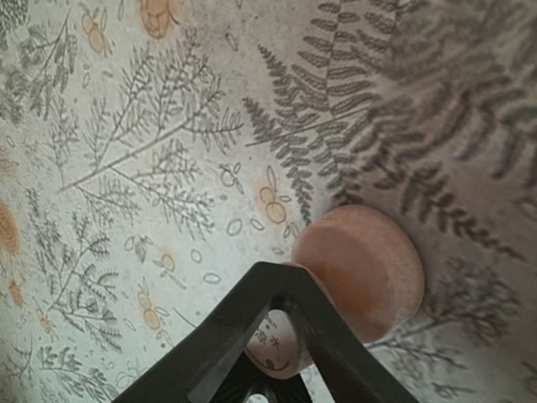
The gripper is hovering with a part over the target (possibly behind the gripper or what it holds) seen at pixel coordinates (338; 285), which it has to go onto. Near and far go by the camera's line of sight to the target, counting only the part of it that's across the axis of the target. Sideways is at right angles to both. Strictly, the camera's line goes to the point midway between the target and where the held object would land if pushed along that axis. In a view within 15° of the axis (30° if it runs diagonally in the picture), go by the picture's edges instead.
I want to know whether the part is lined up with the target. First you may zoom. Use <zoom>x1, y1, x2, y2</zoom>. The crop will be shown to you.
<zoom>200, 183, 420, 403</zoom>
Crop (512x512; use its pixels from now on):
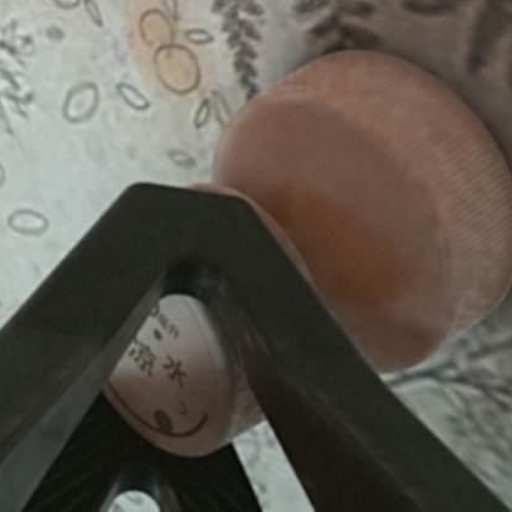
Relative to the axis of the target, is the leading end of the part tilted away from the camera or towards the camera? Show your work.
If it were straight, the part would be seen about 51° from end-on
It's seen about 53° from end-on
Its back end leans 53 - 51 = 2° away from the camera, so its leading end points towards the camera
Answer: towards
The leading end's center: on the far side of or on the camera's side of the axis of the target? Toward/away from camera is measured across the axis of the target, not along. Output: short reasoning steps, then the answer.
Leading end at (236, 294), target at (321, 237)
Gap along the axis ≈ 10.9 mm
Pushed straight on, it lands at (290, 257)
Its miss has a component of 36.2 px away from the camera
Scale that way ≈ 5.38 px/mm
Offset = 36.2 / 5.38 = 6.7 mm
Answer: far side
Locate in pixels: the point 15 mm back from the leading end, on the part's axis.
(145, 345)
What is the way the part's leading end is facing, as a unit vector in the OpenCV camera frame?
[0.73, -0.29, 0.62]
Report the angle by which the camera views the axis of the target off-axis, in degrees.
47°
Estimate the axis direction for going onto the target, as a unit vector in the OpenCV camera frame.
[0.68, -0.32, 0.66]
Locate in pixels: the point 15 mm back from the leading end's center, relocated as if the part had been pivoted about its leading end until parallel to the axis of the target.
(152, 350)
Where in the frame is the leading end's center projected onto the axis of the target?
(266, 275)
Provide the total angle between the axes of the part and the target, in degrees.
4°
